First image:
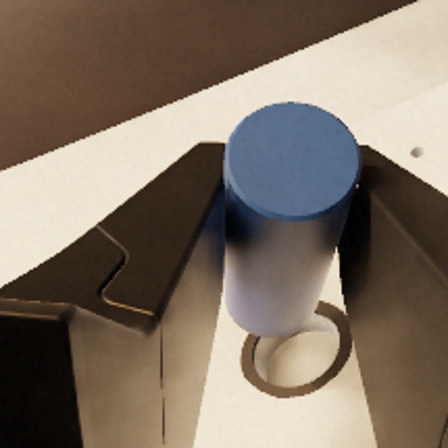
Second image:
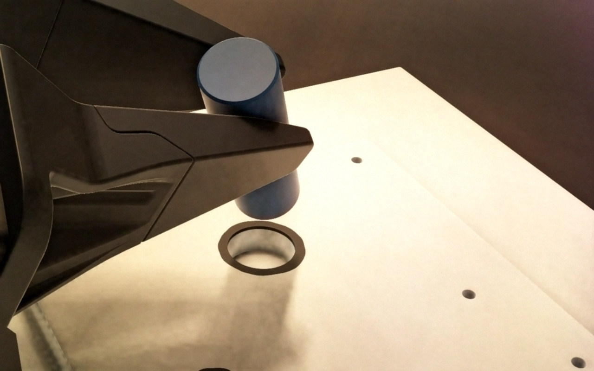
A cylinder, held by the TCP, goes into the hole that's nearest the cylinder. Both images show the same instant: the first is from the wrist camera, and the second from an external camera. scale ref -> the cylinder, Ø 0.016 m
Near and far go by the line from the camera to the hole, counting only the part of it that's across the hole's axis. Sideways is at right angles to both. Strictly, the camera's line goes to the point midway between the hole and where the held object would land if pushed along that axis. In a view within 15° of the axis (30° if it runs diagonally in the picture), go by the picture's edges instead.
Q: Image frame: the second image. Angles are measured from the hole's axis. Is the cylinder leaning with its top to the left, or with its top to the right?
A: Top to the left
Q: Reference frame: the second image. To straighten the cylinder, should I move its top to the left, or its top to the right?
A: Top to the right
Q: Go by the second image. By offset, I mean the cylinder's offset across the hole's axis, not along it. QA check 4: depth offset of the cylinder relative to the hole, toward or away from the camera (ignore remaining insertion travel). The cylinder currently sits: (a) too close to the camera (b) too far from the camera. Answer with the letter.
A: a
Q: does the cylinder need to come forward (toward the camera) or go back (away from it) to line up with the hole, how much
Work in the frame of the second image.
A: back, 1.5 mm
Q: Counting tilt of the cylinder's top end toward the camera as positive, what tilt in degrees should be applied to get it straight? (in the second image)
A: -27°
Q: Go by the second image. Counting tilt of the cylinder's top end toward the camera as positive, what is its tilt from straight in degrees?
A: 27°
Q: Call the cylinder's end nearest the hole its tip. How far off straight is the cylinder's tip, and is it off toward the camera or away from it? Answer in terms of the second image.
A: 27°, away from the camera
